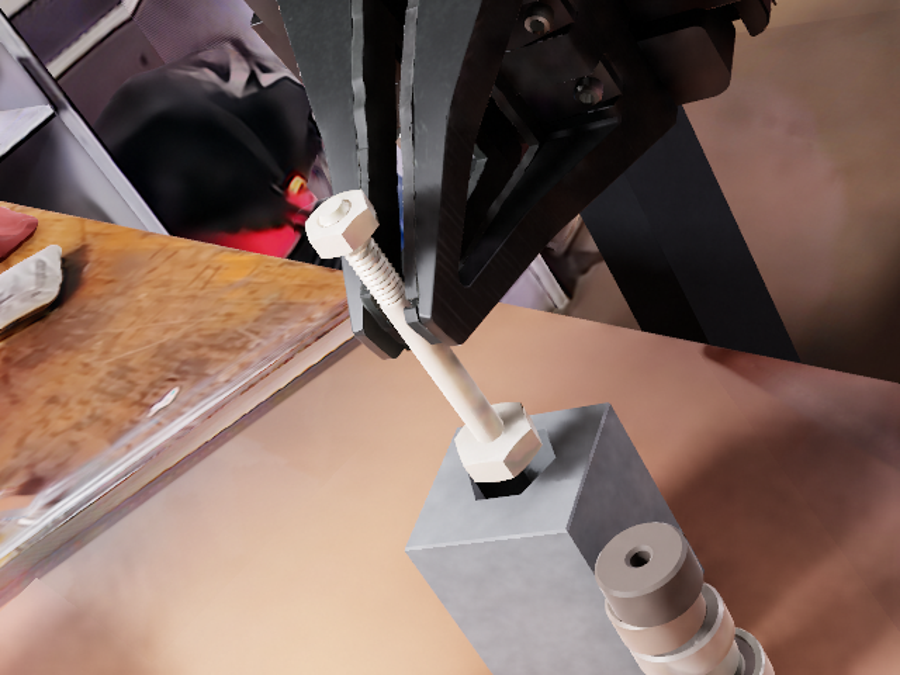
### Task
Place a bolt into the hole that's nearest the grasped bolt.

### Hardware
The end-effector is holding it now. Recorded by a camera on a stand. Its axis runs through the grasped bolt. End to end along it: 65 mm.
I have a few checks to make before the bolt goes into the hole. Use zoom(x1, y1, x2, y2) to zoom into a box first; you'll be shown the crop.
zoom(330, 160, 830, 660)
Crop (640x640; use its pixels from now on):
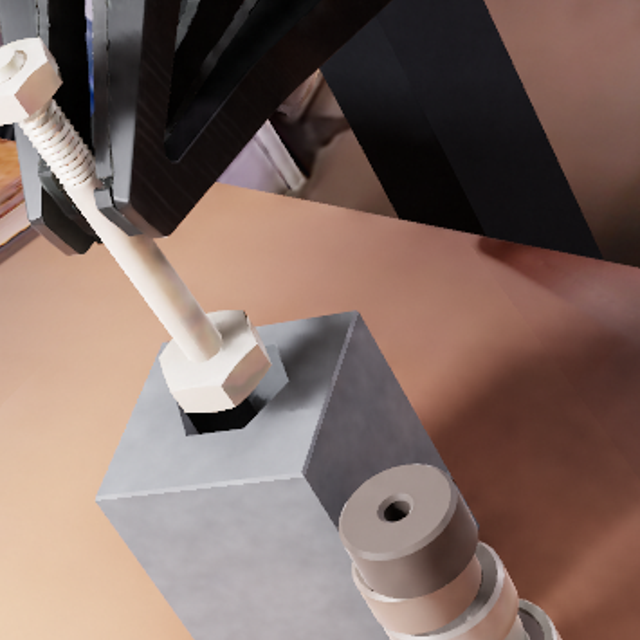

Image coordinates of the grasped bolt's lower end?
(224, 374)

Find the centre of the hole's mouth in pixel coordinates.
(231, 389)

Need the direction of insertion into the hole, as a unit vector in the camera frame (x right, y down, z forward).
[0.46, 0.74, 0.49]

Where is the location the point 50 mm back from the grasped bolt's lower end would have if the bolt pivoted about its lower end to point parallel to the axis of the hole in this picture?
(63, 118)

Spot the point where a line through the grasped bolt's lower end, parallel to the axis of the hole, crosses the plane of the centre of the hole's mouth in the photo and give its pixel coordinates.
(248, 412)

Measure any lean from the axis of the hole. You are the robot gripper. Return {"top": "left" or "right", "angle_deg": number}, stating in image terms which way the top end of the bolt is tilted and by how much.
{"top": "left", "angle_deg": 3}

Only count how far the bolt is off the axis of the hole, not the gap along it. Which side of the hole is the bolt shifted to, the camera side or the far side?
The camera side, 7.7 mm.

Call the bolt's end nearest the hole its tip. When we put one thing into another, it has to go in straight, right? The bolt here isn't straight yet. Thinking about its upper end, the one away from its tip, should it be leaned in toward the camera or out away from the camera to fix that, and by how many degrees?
Out away from the camera, 6 degrees.

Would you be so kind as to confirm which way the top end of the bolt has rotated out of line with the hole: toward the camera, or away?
Toward

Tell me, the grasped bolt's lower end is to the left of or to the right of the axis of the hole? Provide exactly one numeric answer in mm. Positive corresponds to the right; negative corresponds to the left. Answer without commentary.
0.3

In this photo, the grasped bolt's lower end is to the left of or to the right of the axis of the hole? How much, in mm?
Right, 0.3 mm
